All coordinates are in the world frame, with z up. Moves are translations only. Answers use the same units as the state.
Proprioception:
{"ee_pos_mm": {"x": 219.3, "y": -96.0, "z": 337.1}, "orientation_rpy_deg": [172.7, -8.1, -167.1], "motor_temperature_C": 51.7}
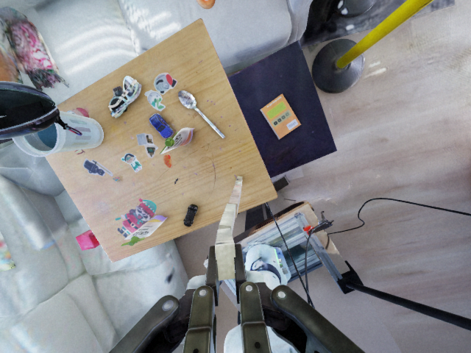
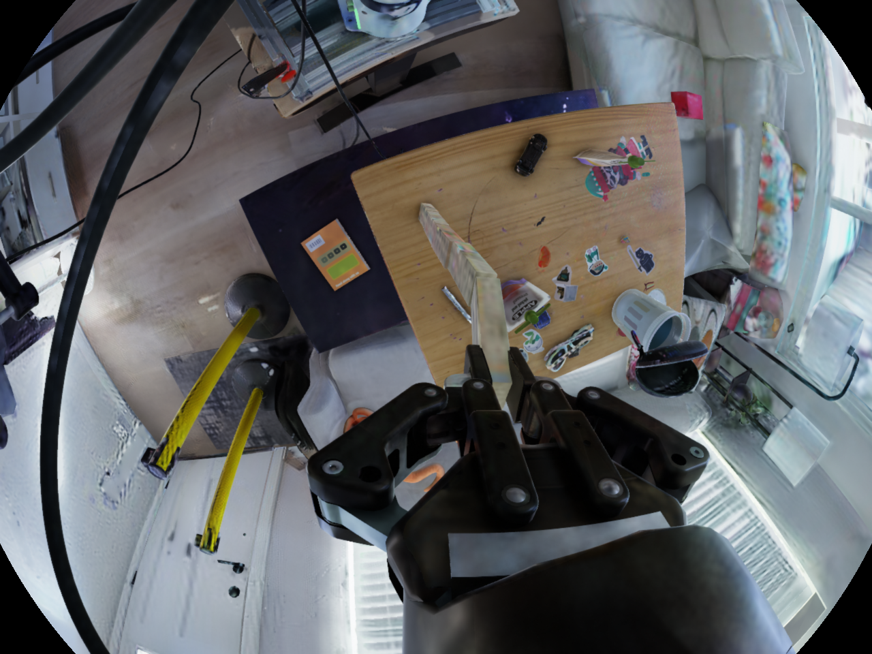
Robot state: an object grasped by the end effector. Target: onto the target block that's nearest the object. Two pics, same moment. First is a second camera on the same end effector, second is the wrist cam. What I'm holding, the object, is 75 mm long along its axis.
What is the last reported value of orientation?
[172.7, -8.1, -167.1]
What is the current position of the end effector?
{"x": 219.3, "y": -96.0, "z": 337.1}
